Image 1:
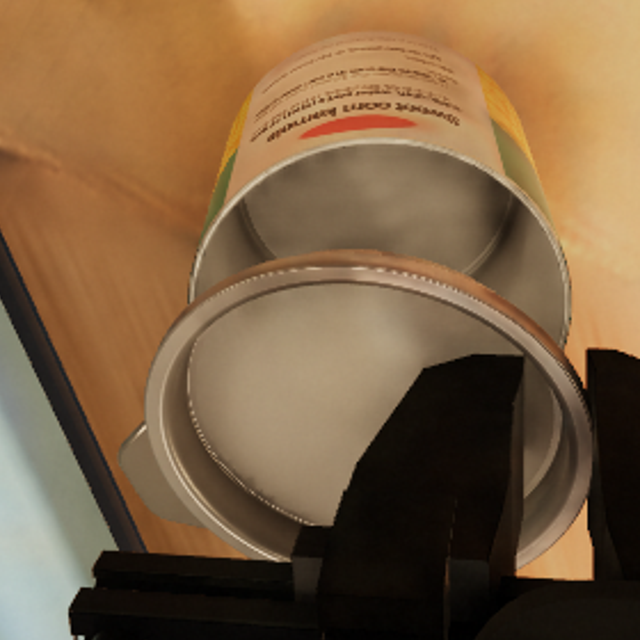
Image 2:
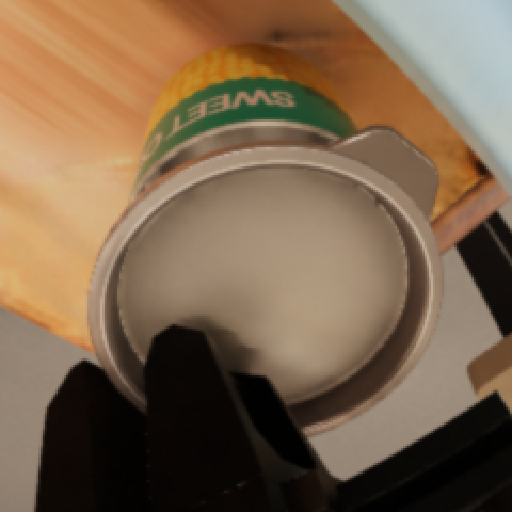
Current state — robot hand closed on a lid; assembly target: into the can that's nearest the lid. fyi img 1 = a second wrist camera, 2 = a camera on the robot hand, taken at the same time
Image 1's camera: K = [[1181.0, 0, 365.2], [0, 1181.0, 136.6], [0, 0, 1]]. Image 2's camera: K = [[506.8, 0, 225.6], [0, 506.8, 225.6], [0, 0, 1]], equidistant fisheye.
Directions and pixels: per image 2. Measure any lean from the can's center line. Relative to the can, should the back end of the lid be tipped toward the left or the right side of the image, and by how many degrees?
Toward the left side, 4 degrees
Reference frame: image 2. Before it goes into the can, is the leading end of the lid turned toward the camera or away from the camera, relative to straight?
away
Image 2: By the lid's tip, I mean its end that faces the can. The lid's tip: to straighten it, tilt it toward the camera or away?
Toward, by 11°.
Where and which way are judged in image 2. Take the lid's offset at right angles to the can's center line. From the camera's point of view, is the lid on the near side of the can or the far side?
The near side.
